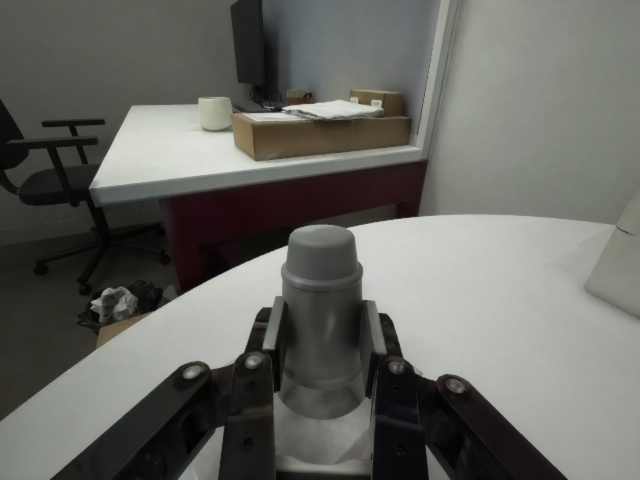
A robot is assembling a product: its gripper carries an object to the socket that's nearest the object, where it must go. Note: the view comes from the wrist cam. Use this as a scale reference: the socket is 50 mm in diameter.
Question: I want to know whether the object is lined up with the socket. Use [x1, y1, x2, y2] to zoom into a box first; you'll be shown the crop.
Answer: [160, 170, 460, 470]
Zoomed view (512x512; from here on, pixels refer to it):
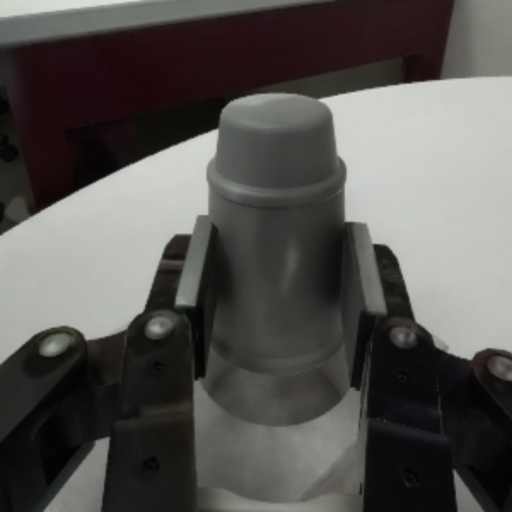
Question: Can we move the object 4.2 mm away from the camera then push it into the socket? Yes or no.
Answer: No. That move goes the wrong way. Swing the object's top 9.2 deg towards the camera, pivoting on its leading end. Shift the object 4.2 mm towards the camera. Then guide it straight in.
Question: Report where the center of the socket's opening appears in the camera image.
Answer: (276, 343)
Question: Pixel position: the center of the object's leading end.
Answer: (276, 319)
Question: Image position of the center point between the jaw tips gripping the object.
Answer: (277, 247)
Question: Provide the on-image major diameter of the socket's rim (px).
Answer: 167 px
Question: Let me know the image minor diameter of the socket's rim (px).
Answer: 144 px
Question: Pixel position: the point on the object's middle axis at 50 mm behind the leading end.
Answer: (278, 169)
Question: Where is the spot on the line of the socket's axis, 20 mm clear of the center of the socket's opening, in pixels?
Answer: (277, 296)
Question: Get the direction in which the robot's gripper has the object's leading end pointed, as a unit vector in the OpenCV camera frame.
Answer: [-0.01, 0.94, 0.33]
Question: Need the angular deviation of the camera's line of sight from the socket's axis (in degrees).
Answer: 37.8 deg
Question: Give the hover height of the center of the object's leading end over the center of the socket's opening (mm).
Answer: 5.5 mm
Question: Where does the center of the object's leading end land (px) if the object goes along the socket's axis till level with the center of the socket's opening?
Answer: (276, 332)
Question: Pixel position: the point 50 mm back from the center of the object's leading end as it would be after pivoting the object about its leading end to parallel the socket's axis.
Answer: (280, 185)
